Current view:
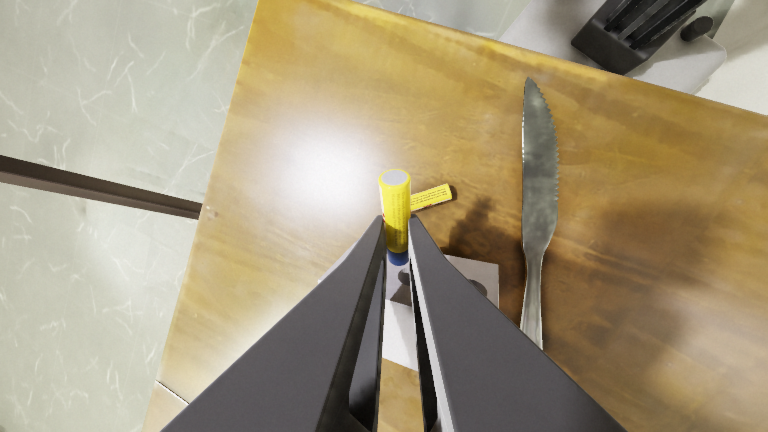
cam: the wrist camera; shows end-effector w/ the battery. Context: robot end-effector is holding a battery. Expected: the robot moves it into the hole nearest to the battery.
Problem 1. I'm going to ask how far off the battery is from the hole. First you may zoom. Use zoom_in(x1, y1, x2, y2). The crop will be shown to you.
zoom_in(320, 150, 490, 320)
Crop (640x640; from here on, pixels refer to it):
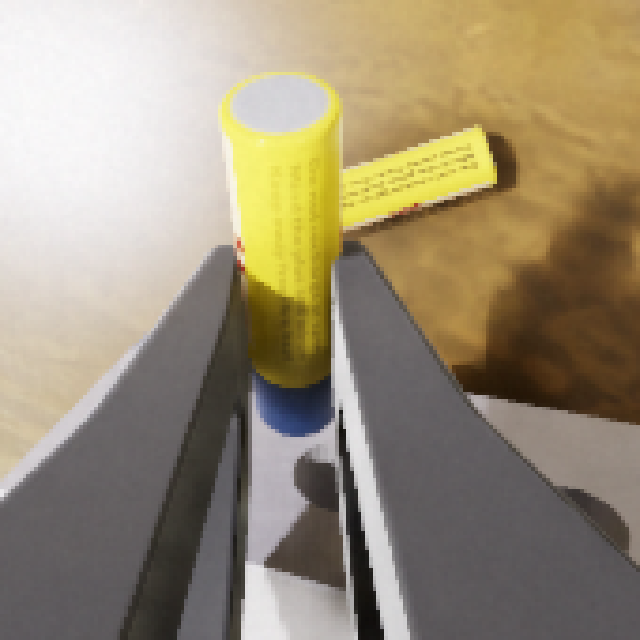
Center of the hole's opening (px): (346, 474)
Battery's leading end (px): (298, 406)
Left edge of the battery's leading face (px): (255, 406)
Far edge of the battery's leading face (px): (298, 371)
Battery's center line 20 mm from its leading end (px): (291, 295)
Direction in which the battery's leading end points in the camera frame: [0.08, 0.70, 0.71]
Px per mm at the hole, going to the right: 8.0
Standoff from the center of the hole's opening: 11.1 mm
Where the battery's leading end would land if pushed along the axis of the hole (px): (301, 478)
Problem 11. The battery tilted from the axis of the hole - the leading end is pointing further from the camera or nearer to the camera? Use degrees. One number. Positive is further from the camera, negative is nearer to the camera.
19
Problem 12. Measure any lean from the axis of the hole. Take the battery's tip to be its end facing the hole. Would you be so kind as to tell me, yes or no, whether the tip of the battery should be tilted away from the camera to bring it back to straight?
No
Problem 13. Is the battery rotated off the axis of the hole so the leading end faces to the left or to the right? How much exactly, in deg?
0 degrees
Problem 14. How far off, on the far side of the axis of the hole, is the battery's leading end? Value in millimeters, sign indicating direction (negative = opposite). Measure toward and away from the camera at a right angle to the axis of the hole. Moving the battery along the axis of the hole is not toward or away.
-0.7
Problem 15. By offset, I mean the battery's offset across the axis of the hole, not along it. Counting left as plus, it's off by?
5.6 mm
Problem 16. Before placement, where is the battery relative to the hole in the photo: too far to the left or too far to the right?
It's too far to the left.
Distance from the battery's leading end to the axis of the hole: 5.7 mm
